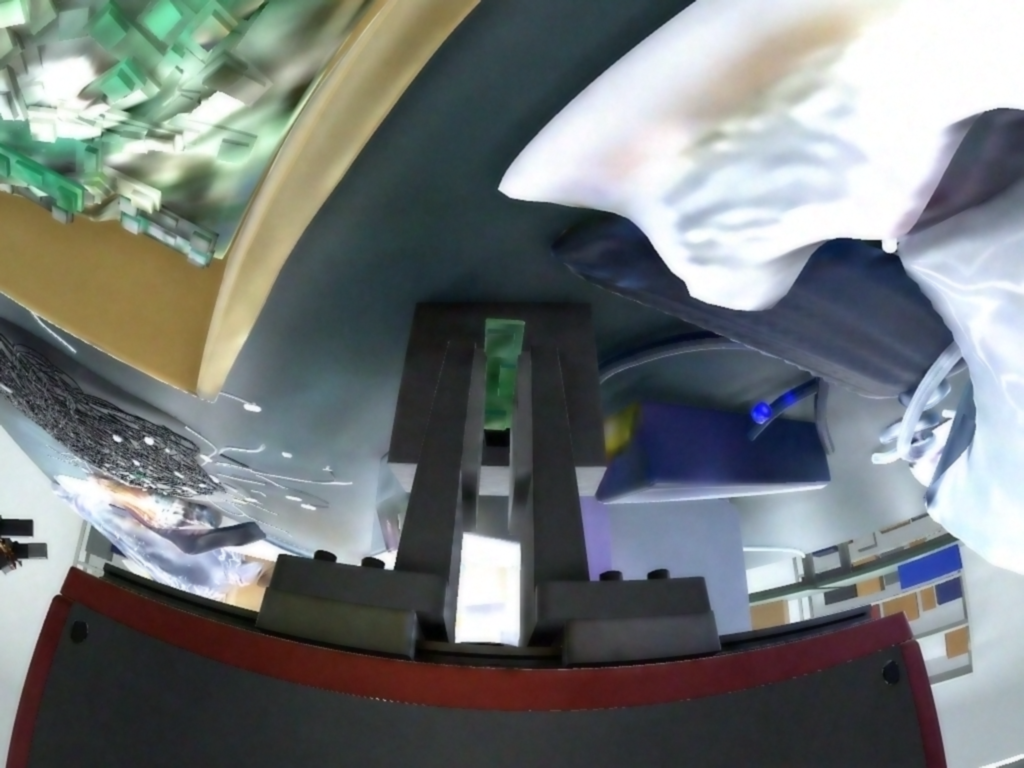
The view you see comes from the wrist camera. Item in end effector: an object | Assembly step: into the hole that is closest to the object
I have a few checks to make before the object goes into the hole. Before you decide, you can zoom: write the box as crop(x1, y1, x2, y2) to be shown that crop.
crop(420, 320, 590, 490)
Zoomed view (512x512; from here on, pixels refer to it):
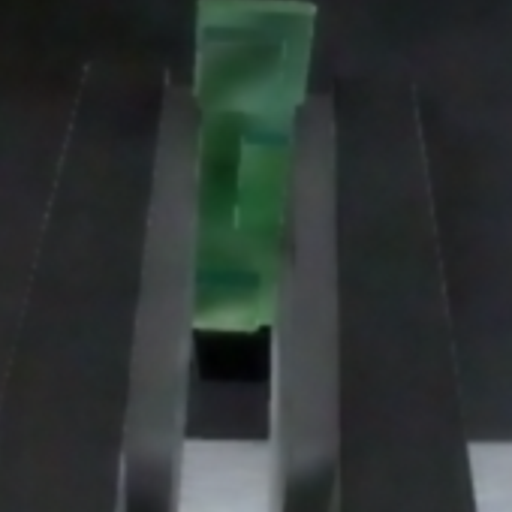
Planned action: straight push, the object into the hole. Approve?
Not yet. Tilt the object's tail end 6° left and 8° to the near side, pivoting on its leading end. Shift the object 0.33 cm to the far side. Then push it straight in.
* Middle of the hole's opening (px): (240, 358)
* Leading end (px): (231, 325)
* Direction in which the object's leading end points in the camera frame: [-0.07, 0.66, 0.75]
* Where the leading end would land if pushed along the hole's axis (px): (238, 387)
